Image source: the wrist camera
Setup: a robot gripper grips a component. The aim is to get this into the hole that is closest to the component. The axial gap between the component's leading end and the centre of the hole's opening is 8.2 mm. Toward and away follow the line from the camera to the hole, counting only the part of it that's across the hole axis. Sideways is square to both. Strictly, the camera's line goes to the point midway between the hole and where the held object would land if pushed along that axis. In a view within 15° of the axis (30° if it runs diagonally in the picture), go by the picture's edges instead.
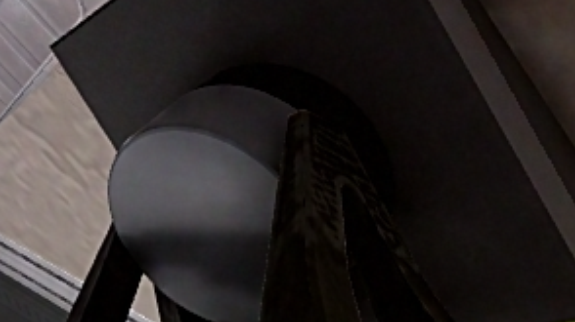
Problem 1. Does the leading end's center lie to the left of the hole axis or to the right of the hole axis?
Left
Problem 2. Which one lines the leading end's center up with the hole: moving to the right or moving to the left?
Right
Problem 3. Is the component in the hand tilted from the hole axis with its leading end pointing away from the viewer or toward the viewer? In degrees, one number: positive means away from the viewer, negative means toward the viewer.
-5.0
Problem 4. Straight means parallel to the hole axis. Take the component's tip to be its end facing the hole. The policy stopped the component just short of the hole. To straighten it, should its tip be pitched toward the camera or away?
Its tip should be pitched away from the camera.
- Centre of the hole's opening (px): (274, 176)
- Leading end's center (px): (247, 186)
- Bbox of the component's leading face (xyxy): [153, 85, 354, 275]
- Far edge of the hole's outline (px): (217, 242)
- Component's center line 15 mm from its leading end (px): (214, 226)
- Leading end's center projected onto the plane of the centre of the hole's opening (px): (261, 169)
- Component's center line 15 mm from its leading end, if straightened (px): (215, 221)
